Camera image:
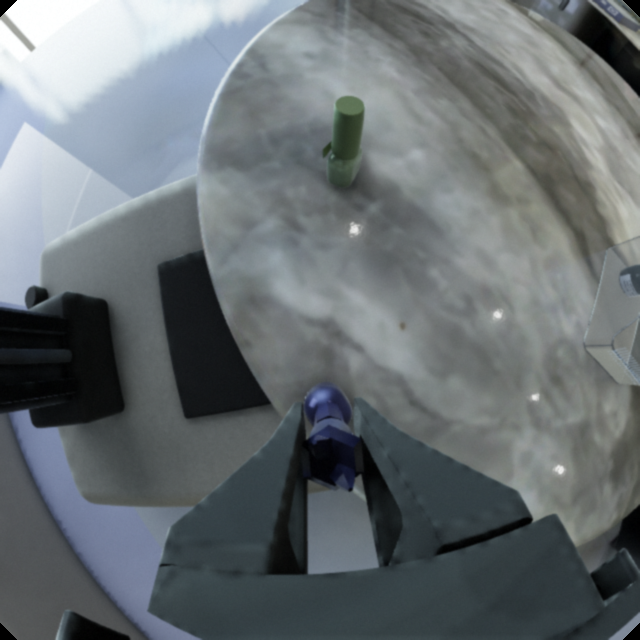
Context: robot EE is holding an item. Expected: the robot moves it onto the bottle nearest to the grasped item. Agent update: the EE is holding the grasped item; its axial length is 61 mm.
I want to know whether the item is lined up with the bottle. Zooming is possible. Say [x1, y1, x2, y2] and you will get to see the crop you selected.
[260, 380, 400, 520]
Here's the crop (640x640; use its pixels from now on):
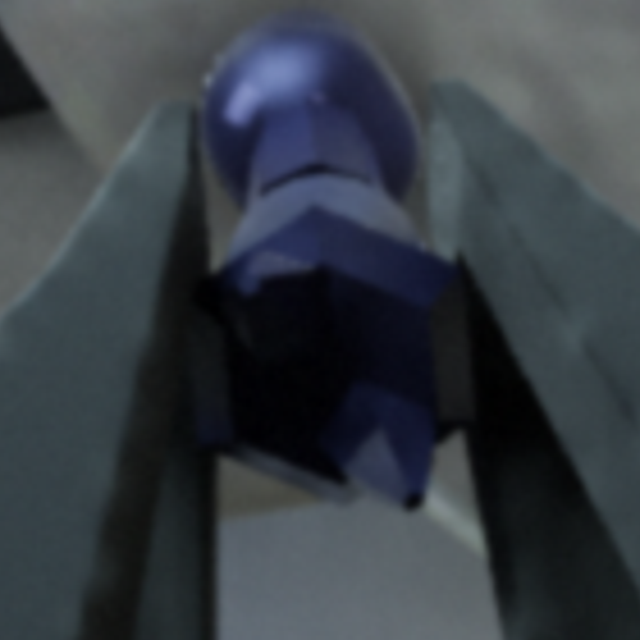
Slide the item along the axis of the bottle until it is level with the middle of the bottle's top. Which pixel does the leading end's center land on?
(325, 262)
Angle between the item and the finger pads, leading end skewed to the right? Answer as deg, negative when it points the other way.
2
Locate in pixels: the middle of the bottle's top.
(319, 233)
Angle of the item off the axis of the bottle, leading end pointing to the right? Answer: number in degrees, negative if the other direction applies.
0
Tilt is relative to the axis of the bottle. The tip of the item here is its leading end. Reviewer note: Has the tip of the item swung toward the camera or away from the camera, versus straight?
The tip has swung 10° away from the camera.
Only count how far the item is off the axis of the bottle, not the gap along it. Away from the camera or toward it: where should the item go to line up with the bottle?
Toward it
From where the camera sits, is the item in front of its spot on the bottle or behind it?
behind
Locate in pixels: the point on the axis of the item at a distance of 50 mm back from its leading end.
(330, 361)
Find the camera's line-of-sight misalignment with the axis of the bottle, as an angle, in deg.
16°
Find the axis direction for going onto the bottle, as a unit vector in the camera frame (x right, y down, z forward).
[0.02, 0.08, 1.00]
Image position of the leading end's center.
(325, 268)
